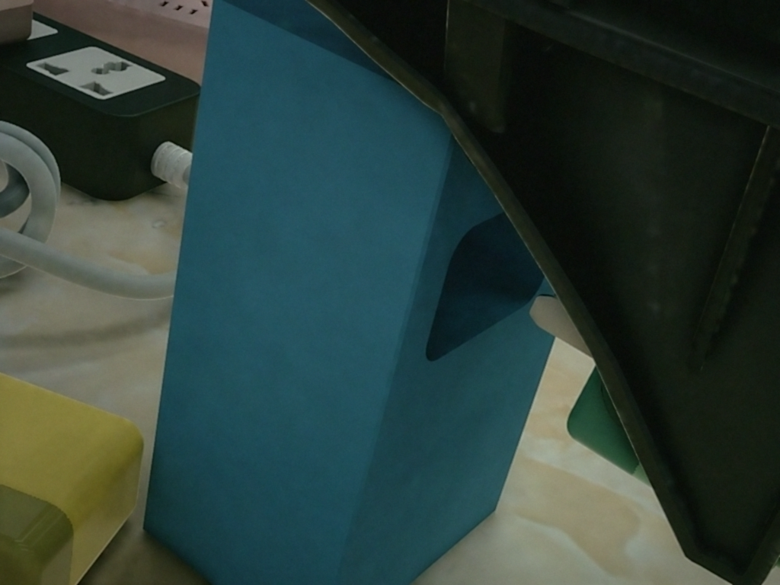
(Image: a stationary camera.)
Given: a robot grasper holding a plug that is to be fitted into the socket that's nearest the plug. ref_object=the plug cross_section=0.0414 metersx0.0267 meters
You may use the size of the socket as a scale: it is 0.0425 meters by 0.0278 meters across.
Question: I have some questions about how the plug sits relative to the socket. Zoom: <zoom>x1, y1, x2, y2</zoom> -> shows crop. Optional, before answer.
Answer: <zoom>270, 0, 650, 380</zoom>
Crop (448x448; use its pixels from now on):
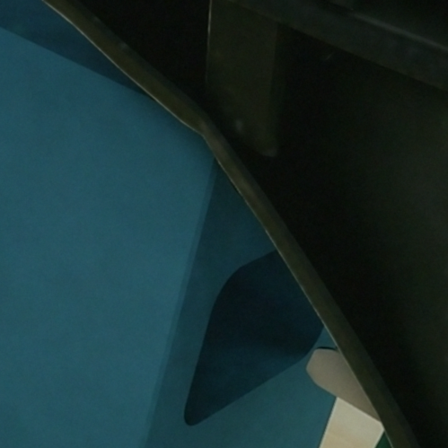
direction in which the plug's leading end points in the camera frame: [-0.81, -0.50, 0.30]
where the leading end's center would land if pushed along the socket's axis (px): (273, 318)
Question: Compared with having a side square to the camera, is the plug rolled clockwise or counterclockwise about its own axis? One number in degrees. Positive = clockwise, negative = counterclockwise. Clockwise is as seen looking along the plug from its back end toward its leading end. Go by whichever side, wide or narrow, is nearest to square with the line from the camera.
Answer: -23
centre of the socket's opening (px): (274, 317)
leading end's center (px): (326, 346)
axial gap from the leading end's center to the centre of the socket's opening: 9.8 mm
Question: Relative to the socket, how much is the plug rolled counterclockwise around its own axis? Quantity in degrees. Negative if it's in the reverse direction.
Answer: -7
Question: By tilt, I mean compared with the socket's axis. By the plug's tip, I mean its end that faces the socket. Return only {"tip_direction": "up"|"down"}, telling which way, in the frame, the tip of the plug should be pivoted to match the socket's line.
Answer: {"tip_direction": "down"}
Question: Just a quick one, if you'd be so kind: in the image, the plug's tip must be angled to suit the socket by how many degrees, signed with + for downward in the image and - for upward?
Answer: +2°
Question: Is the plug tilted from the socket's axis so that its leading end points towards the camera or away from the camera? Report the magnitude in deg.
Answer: towards, 8 degrees
